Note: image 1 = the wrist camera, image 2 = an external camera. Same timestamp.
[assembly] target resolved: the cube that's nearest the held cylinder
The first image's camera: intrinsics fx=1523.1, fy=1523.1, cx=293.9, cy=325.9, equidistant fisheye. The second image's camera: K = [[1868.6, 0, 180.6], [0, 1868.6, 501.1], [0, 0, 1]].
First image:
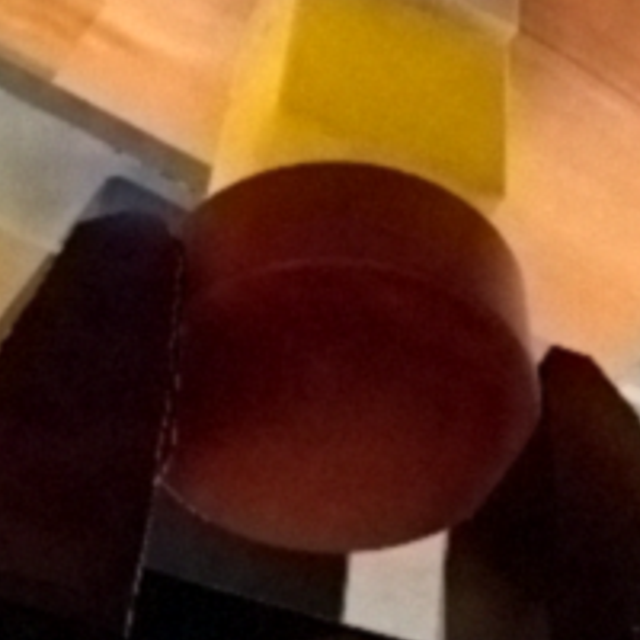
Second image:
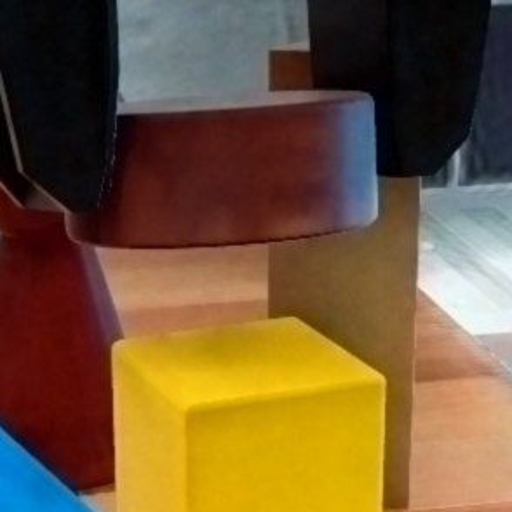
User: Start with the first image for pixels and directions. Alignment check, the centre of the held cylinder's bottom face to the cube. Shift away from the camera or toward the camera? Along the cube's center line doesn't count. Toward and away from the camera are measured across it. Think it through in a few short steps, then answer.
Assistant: The first image: leading end at (336, 314), cube at (343, 236)
The second image: leading end at (221, 229), cube at (244, 356)
Let g be the gap along the axis, d the offset away from the first image's camera, and s the offset to the right in the first image
s ≈ 0.3 mm
In the first image it looks 8.3 mm out along the axis: 0.72 g + 0.7 d = 8.3
In the second image it looks 16.6 mm out along the axis: 0.95 g - 0.24 d + 0.22 s = 16.6
Solving: g = 16.2 mm, d = -4.8 mm
Answer: away
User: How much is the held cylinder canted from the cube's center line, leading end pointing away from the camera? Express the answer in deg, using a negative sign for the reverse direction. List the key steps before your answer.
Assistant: If it were straight, the held cylinder would be seen about 49° from end-on
It's seen about 40° from end-on
Its back end leans 49 - 40 = 9° toward the camera, so its leading end points away from the camera
Answer: +9
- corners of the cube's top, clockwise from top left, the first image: (275, 109), (510, 201), (402, 345), (188, 269)
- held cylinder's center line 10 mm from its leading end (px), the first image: (334, 378)
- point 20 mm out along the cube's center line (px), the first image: (327, 369)
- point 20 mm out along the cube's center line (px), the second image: (244, 208)
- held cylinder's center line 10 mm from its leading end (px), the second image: (217, 152)
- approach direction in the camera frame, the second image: [0.01, 0.92, 0.40]
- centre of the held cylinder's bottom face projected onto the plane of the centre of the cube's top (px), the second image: (222, 347)
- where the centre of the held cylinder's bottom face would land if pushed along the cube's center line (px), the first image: (349, 207)
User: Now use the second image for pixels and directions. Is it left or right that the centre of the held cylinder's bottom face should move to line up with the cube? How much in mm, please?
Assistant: right, 2.9 mm
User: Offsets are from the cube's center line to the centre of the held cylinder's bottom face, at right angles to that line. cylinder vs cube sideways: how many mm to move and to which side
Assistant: 2.9 mm, right
